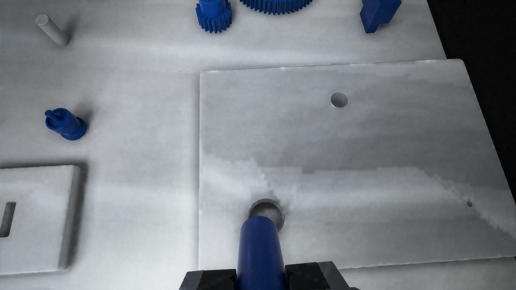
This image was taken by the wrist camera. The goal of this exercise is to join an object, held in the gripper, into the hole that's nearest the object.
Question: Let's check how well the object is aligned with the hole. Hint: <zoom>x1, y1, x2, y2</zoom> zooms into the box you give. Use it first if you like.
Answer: <zoom>190, 110, 370, 290</zoom>
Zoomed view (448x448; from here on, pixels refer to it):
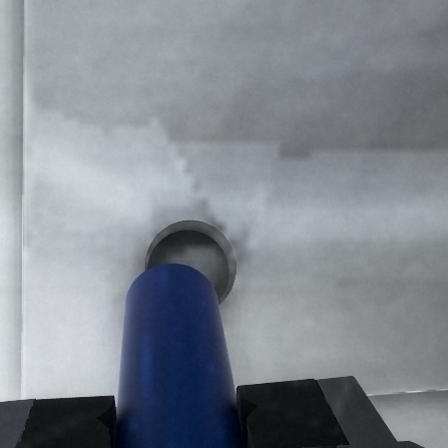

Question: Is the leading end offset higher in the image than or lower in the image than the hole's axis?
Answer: Lower

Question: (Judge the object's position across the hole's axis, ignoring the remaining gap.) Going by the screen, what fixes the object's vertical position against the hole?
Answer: Bring it higher

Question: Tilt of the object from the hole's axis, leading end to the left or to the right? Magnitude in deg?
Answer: Left, 1 degree

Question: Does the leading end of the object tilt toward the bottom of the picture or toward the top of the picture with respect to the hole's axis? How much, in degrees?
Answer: Up, 30 degrees

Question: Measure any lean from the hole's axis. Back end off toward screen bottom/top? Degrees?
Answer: Toward screen bottom, 30°

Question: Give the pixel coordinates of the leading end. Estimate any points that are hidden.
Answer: [171, 305]

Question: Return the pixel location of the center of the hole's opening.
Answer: [190, 266]

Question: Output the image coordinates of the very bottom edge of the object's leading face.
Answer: [170, 348]

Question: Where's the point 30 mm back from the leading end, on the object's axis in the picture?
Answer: [178, 420]

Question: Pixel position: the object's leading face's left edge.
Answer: [124, 306]

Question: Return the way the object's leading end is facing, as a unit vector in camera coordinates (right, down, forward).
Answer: [-0.03, -0.18, 0.98]

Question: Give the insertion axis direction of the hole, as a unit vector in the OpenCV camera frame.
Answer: [-0.01, 0.33, 0.94]

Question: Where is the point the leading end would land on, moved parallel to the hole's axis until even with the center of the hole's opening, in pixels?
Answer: [170, 306]

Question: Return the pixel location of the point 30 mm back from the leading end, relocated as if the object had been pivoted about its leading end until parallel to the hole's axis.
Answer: [174, 299]
